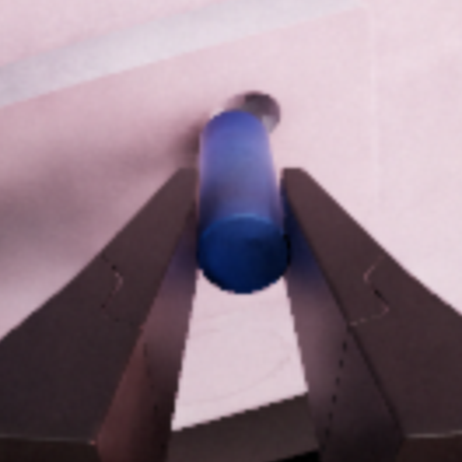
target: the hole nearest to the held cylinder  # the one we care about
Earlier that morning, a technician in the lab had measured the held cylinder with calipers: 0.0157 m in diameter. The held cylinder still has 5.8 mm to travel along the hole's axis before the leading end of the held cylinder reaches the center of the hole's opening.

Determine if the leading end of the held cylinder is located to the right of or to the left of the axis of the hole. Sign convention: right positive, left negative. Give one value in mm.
-4.1

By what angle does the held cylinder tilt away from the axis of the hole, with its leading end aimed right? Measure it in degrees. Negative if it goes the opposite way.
5

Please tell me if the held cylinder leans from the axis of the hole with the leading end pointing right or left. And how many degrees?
5° right

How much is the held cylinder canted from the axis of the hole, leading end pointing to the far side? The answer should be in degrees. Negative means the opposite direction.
25

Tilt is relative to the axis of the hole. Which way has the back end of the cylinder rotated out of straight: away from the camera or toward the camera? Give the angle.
Toward the camera, 25°

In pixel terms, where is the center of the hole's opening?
(245, 120)

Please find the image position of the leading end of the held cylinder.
(234, 141)

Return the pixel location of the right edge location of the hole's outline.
(280, 108)

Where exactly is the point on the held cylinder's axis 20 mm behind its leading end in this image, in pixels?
(237, 180)

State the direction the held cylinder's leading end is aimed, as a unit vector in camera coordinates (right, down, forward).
[-0.06, -0.39, 0.92]

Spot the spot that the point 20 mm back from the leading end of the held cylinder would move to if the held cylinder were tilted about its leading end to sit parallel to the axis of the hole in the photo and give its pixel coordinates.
(256, 209)

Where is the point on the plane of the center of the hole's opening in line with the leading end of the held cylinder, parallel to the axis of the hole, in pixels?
(228, 124)
